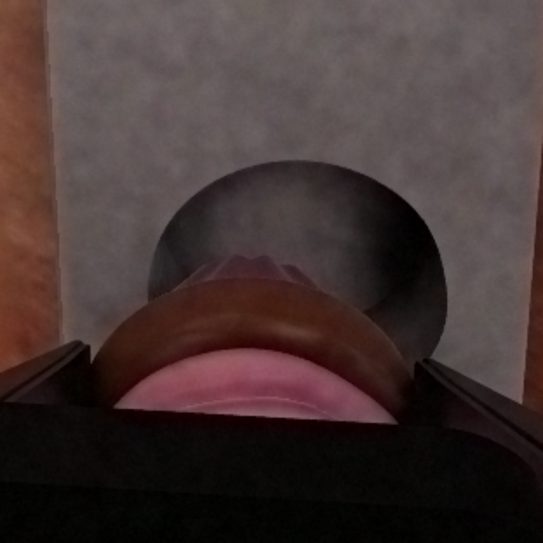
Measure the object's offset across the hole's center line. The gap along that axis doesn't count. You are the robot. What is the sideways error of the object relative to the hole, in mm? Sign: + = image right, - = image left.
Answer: -8 mm

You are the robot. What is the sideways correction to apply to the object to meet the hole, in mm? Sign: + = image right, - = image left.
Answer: +8 mm

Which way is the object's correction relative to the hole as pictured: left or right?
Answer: Right
